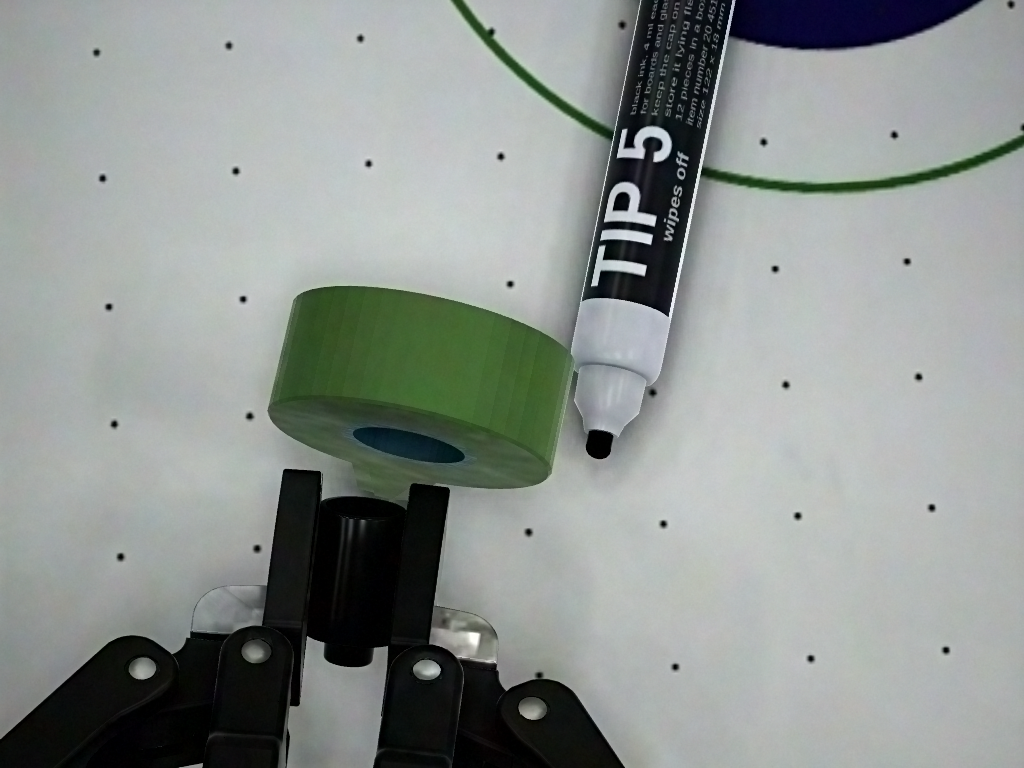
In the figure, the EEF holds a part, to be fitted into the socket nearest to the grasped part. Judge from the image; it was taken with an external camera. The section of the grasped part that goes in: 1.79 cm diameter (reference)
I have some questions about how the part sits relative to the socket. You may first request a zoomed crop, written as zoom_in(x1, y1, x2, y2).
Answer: zoom_in(180, 310, 540, 670)
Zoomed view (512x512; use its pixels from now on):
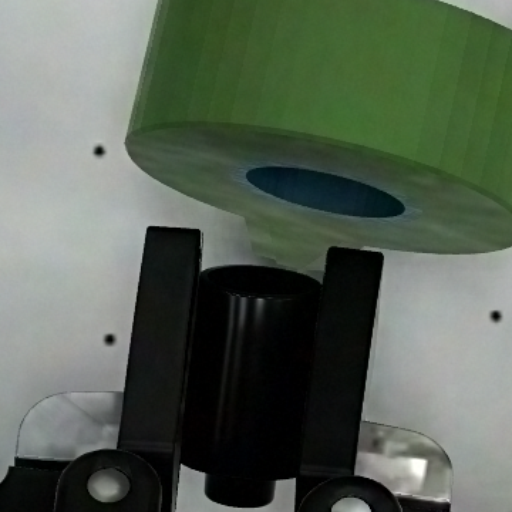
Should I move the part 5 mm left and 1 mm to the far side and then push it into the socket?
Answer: No. That move goes the wrong way. Tilt the part's rear end 7° left and 26° to the near side, pivoting on its leading end. Move the part 5 mm right and 1 mm to the far side. Then guide it straight in.
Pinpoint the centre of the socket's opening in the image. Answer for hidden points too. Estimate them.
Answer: (325, 192)
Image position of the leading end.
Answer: (261, 280)
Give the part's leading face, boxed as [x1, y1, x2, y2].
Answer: [196, 263, 325, 297]
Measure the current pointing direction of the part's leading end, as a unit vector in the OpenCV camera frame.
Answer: [0.11, -0.97, -0.21]
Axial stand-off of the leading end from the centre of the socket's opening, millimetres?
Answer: 13 mm
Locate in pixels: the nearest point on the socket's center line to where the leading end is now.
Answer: (303, 292)
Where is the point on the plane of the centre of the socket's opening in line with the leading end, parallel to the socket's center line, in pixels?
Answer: (283, 180)
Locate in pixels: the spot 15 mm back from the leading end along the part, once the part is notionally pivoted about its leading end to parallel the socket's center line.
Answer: (234, 397)
